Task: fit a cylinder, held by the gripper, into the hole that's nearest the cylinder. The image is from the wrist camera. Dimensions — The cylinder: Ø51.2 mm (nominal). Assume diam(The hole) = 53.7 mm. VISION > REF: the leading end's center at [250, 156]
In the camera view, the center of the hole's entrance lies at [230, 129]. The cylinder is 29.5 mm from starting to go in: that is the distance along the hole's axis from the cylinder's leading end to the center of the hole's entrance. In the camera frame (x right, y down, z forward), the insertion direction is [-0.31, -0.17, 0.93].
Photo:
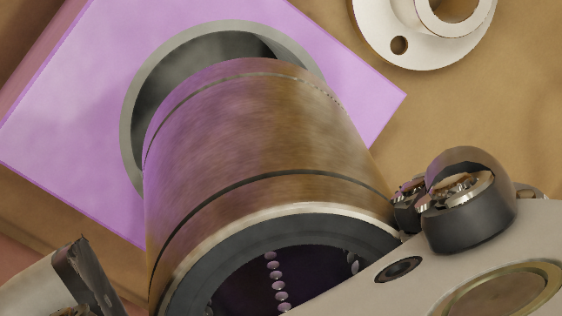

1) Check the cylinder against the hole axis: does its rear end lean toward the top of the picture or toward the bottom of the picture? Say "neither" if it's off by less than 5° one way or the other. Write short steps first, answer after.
Leading end at [250, 156]
50 mm back along its center line: [282, 270]
If it were straight, that would be at [315, 214]
The difference has a component of 56.0 px toward the bottom of the picture
At about 5.01 px/mm, that's 56.0 / 5.01 = 11.2 mm
Its rear end leans asin(11.2 / 50) = 13° that way, so its leading end points toward the top of the picture
Final answer: Down
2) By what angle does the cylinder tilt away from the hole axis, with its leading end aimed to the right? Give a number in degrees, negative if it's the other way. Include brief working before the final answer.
Leading end at [250, 156]
50 mm back along its center line: [282, 270]
If it were straight, that would be at [315, 214]
The difference has a component of 30.8 px to the left
At about 5.02 px/mm, that's 30.8 / 5.02 = 6.1 mm
Its rear end leans asin(6.1 / 50) = 7° that way, so its leading end points to the right
Final answer: 7
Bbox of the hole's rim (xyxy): [131, 31, 323, 224]
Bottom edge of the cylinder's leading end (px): [248, 247]
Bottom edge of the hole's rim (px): [232, 224]
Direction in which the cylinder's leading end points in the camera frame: [-0.19, -0.40, 0.90]
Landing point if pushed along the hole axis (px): [222, 132]
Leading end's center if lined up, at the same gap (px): [258, 153]
